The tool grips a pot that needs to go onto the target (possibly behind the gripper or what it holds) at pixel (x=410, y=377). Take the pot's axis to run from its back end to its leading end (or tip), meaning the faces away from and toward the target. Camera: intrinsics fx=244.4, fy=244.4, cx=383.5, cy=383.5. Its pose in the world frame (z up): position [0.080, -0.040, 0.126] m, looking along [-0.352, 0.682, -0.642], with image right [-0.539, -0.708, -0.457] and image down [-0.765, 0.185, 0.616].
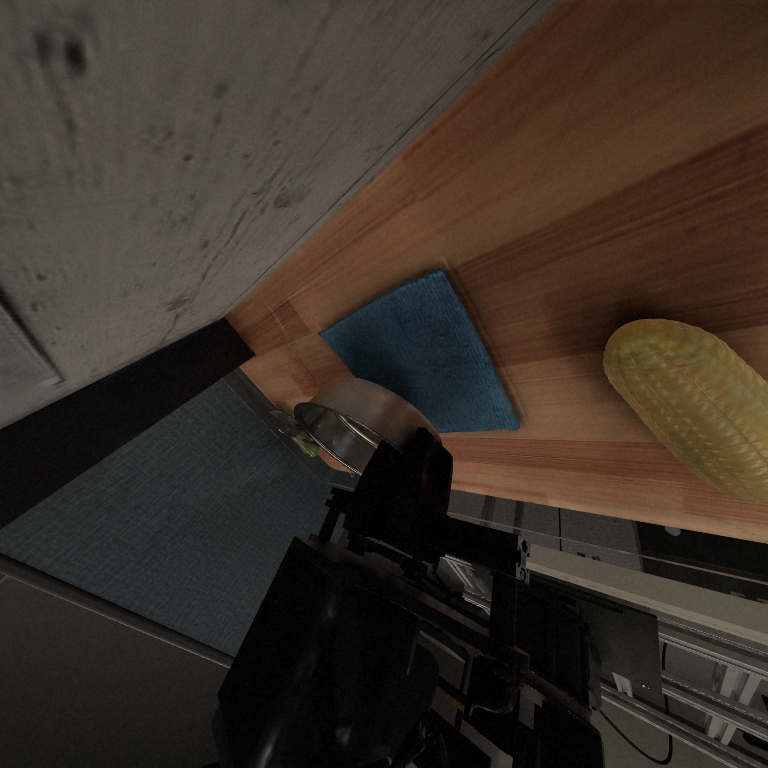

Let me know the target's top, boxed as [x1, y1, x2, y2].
[318, 257, 522, 437]
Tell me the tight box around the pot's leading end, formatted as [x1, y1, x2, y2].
[330, 375, 442, 458]
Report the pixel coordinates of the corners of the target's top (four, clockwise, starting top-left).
(318, 333), (438, 257), (522, 430), (396, 437)
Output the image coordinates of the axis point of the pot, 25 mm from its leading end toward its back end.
(362, 452)
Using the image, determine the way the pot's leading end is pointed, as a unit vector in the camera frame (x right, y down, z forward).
[0.49, -0.70, 0.52]
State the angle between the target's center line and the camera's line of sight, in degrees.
45 degrees
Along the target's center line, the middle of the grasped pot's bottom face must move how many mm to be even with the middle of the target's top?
28.5 mm
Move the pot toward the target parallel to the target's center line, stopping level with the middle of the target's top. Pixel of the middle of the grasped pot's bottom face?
(399, 394)
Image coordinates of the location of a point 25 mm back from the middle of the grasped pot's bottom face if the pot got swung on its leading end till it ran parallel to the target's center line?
(363, 450)
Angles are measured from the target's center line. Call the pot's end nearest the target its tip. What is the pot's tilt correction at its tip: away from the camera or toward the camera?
The tip needs 8° away from the camera.
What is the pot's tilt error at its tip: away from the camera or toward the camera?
The tip is off by 8° toward the camera.
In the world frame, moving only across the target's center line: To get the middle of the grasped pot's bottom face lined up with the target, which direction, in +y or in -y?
-y
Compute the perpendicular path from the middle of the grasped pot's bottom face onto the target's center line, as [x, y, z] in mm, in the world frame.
[12.4, -18.6, 0.0]
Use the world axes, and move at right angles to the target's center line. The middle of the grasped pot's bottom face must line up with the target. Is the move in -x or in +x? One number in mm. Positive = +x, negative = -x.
12.4
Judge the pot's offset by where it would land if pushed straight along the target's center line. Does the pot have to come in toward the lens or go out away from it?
in
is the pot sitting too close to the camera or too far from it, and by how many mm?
too far from the camera, 22.4 mm
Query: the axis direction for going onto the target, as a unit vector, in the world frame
[0.00, 0.00, -1.00]
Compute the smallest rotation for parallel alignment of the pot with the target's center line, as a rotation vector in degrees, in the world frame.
[7, 5, 0]
